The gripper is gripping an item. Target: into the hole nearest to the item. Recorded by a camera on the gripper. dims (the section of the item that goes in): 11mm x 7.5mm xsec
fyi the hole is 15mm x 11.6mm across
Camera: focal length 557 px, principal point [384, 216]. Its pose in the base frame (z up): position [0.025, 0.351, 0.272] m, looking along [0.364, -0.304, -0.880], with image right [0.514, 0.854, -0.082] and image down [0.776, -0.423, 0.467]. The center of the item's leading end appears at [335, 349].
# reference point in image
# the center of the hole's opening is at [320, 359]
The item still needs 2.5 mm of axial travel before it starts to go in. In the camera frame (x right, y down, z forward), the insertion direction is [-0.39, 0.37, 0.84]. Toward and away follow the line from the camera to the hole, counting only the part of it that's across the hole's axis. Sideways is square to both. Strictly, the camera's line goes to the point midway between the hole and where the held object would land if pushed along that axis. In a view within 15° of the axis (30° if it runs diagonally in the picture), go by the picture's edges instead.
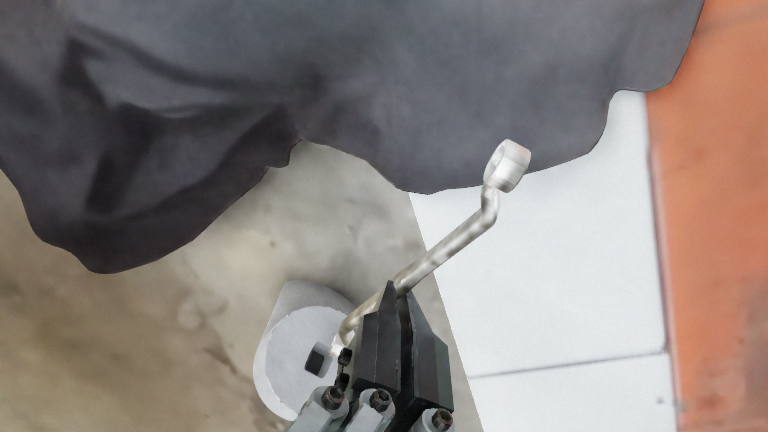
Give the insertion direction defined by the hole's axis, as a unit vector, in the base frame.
[0.40, -0.74, -0.54]
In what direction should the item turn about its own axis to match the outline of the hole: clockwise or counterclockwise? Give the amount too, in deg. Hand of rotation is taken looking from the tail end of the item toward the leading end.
1 deg clockwise
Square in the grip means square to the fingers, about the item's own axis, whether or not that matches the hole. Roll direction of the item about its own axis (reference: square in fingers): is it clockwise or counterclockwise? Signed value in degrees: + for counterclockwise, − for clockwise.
-6
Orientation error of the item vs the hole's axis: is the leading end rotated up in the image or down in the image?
down
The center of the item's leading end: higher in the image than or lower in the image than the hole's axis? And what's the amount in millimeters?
0.7 mm higher
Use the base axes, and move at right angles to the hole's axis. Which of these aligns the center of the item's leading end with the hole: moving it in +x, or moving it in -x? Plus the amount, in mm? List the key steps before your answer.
Move down in the image ≈ 0.7 mm, along [0.85, 0.08, 0.52]
Move away from the camera ≈ -8.4 mm, along [0.34, 0.66, -0.67]
x: 0.7 × 0.85 + -8.4 × 0.34 = -2.3 mm
=> 2.3 mm -x
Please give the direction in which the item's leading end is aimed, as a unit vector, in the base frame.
[0.43, -0.78, -0.46]
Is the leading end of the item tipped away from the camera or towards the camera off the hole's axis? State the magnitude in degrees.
3 deg towards
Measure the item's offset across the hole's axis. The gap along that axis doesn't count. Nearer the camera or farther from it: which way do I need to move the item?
Nearer the camera.
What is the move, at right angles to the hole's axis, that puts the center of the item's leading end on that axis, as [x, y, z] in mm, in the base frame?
[-2.2, -5.5, 5.9]
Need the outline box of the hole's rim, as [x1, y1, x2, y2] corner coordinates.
[302, 340, 336, 379]
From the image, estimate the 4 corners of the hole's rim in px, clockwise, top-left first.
[316, 340], [336, 351], [323, 379], [302, 368]
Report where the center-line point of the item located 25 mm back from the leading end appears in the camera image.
[354, 335]
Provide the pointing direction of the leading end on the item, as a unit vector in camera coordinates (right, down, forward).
[-0.40, 0.44, 0.80]
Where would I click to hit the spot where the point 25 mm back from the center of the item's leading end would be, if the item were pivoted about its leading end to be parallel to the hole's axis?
[353, 340]
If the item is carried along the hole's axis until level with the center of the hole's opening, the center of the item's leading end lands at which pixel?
[334, 350]
